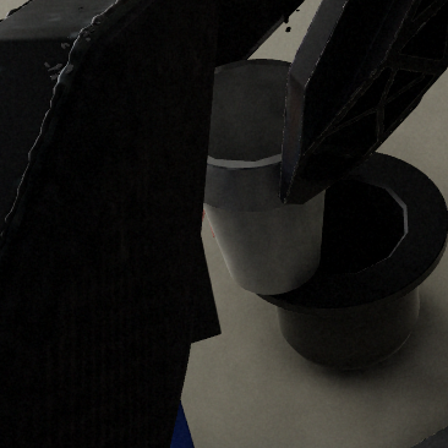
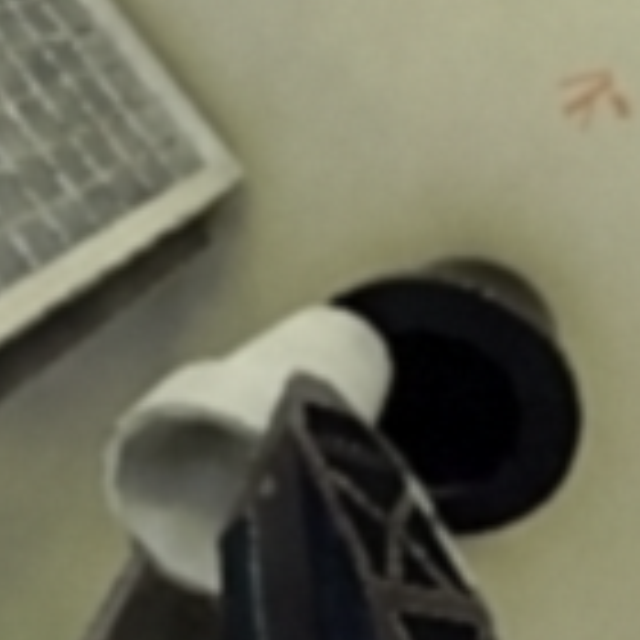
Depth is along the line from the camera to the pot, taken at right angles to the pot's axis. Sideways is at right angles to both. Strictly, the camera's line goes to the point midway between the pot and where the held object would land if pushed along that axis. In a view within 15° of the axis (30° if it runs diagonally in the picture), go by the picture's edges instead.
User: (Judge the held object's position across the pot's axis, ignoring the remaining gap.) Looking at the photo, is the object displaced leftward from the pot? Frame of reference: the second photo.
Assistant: Yes
